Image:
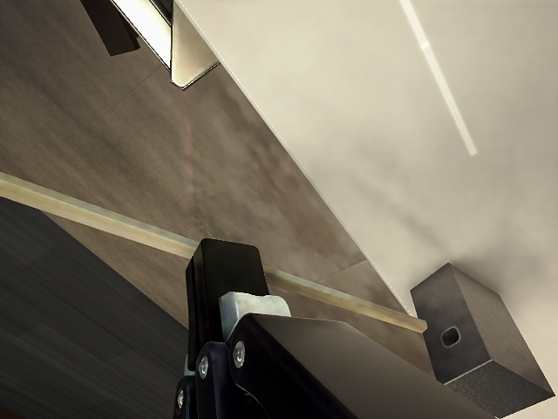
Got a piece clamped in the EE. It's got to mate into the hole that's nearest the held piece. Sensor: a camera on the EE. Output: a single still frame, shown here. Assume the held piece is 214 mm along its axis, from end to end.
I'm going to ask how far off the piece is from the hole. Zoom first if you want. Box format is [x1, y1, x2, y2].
[370, 280, 490, 400]
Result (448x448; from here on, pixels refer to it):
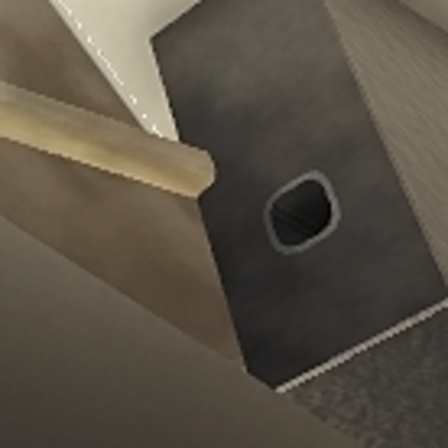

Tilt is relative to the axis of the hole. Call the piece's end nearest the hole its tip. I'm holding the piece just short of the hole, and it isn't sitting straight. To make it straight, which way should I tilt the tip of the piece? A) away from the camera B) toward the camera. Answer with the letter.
B

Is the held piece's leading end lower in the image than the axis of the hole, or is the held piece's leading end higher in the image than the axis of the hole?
Lower

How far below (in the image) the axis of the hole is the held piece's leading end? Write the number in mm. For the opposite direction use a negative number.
2

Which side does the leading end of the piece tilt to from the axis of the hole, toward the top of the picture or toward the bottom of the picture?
Up

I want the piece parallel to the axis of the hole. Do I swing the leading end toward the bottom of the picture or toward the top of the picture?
Down

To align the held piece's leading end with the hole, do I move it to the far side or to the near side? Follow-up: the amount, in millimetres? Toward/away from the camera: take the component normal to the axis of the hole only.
0 mm
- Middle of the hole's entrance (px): x=300, y=213
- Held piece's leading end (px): x=197, y=173
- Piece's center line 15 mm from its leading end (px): x=97, y=139
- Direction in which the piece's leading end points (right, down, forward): [0.88, 0.36, 0.31]
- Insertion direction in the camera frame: [0.83, 0.49, 0.26]
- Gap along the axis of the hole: 16 mm
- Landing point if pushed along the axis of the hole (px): x=295, y=229
